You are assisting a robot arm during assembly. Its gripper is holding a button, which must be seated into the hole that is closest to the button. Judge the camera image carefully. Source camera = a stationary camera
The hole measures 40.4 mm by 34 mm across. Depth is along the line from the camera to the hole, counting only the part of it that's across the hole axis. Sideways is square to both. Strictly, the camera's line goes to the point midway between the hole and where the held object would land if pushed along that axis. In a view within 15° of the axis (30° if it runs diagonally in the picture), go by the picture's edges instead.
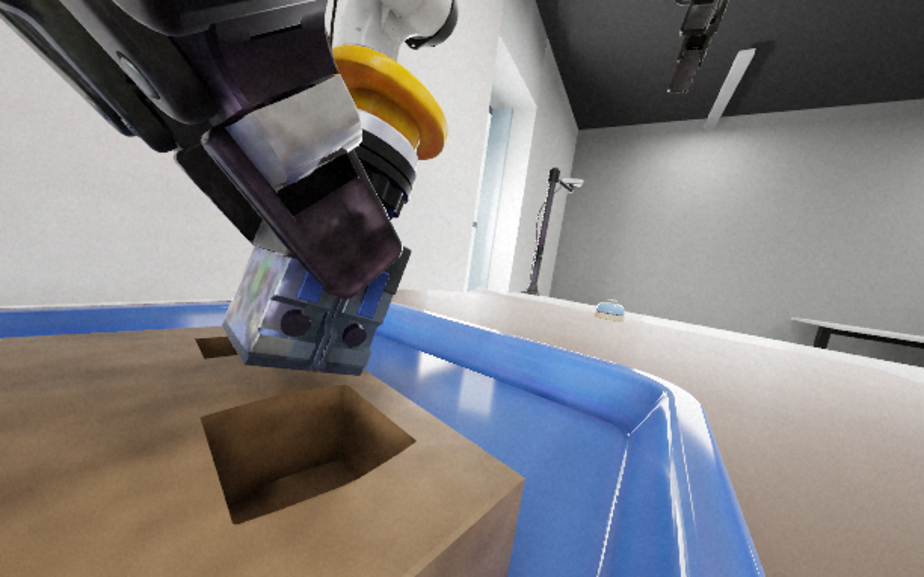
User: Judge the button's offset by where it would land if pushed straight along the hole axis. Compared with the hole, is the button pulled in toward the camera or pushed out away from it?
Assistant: Pushed out
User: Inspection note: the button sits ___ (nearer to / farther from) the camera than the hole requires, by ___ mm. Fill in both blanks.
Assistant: Farther from, 21.6 mm
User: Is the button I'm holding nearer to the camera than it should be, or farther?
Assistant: It's farther than it should be.
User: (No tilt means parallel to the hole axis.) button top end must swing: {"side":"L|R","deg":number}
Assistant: {"side":"L","deg":16}
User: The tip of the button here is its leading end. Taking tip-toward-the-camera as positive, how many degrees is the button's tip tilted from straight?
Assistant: 4 degrees
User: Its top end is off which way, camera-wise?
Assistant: Away from the camera.
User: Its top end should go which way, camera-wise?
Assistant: Toward the camera.
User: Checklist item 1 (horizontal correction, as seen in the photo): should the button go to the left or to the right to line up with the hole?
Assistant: Right
